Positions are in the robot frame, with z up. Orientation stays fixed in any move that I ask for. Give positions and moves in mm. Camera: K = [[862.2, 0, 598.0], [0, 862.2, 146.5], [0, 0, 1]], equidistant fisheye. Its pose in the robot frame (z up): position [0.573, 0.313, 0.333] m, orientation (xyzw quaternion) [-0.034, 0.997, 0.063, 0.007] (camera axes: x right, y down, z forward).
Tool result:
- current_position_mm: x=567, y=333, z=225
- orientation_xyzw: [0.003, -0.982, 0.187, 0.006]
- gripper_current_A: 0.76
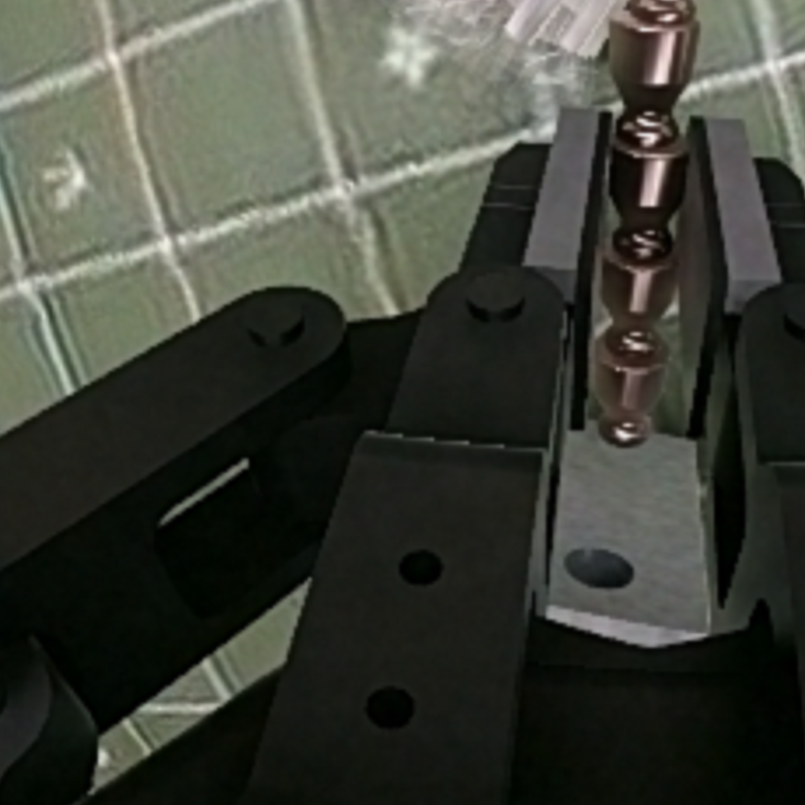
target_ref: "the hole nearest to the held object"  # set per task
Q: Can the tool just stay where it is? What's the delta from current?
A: x=0, y=0, z=0

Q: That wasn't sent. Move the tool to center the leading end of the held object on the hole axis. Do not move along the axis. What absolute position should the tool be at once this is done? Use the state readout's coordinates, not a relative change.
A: x=565, y=333, z=221
